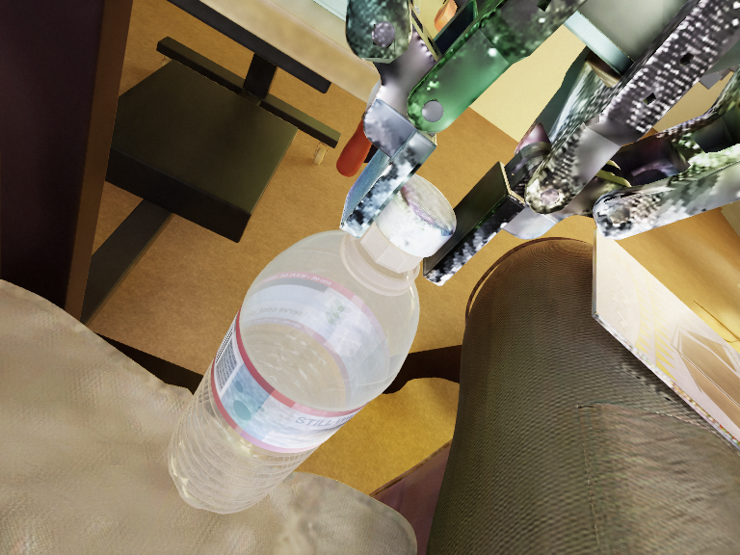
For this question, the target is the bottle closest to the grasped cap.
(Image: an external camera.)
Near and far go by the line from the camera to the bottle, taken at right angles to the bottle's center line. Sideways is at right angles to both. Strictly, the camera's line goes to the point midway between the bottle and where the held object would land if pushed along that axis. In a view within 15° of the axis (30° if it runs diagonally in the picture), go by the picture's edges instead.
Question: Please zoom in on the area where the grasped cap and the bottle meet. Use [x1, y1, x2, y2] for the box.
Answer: [330, 160, 460, 290]
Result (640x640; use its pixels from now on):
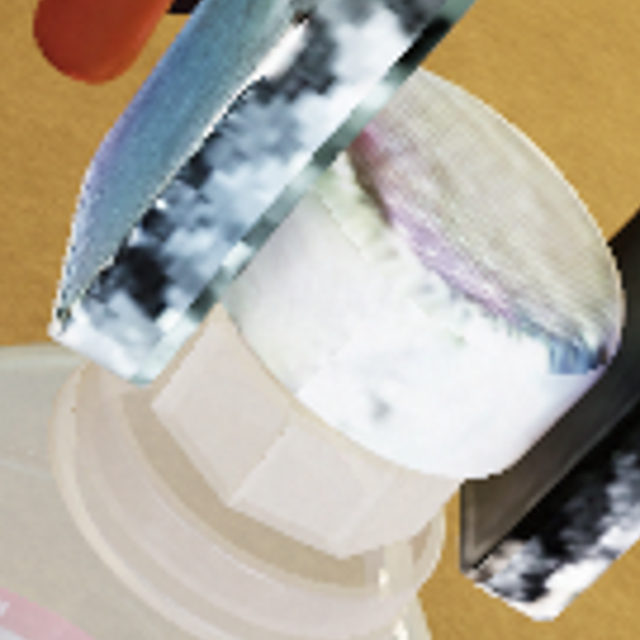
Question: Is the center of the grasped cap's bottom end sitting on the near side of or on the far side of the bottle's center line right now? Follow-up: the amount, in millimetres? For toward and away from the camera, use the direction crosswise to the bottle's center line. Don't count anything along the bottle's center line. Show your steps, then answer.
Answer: Bottom at (368, 312), bottle at (350, 353)
Gap along the axis ≈ 1.7 mm
Pushed straight on, it lands at (354, 330)
Its miss has a component of 20.4 px to the far side
Scale that way ≈ 8.03 px/mm
Offset = 20.4 / 8.03 = 2.5 mm
Answer: Far side, 2.5 mm
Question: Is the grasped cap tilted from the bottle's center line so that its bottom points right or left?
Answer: Left
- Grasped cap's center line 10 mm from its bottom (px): (465, 209)
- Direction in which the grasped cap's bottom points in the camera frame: [-0.55, 0.57, 0.61]
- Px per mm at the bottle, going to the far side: 8.1
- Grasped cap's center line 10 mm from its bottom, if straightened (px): (455, 200)
